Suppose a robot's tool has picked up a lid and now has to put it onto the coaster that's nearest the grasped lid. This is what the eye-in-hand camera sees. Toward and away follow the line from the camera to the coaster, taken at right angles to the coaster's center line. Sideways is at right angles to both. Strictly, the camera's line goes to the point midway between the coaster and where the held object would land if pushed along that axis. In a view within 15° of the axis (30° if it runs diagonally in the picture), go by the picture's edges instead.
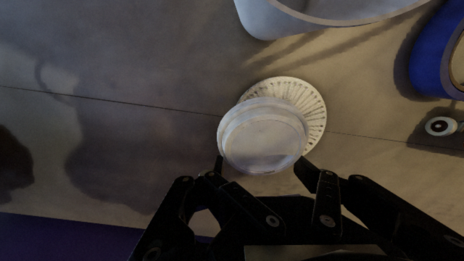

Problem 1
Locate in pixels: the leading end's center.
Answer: (260, 138)

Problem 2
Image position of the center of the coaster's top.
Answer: (278, 126)

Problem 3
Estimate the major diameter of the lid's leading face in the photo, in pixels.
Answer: 90 px

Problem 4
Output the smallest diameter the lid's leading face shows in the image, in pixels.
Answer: 70 px

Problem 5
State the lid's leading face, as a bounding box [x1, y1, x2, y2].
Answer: [217, 96, 306, 167]

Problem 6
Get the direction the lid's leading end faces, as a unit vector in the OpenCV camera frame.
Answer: [0.00, -0.58, 0.82]

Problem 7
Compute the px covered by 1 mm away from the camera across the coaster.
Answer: 0.8

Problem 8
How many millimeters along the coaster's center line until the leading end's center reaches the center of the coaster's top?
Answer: 15.7 mm

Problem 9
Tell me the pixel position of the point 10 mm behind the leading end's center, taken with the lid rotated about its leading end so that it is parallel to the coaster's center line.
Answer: (262, 142)

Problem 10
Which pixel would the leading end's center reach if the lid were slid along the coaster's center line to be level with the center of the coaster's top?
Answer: (258, 132)

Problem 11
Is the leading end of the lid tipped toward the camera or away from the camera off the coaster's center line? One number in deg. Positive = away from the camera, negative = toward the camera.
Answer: -12

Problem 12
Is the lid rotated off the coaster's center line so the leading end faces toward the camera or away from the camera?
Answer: Toward
